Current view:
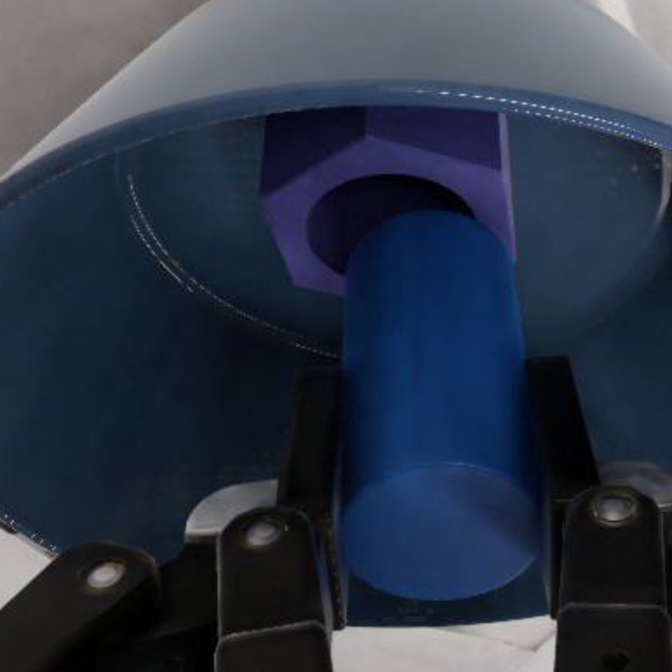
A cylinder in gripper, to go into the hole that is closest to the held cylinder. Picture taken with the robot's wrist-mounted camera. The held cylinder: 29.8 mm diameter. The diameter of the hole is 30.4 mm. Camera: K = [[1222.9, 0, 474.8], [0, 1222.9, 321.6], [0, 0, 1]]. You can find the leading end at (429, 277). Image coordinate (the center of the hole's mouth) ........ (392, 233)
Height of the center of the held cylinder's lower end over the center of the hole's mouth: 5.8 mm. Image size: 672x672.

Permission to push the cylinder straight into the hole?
No. Tilt the cylinder's back end 14° away from the camera, pivoting on its leading end. Shift the cylinder 6.7 mm left and 5.4 mm towards the camera. Then slide it straight in.
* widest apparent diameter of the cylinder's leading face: 168 px
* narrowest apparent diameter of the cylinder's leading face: 132 px
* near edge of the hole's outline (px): (390, 173)
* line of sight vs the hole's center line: 50°
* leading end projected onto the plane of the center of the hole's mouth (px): (429, 252)
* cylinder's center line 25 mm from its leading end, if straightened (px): (431, 395)
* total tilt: 14°
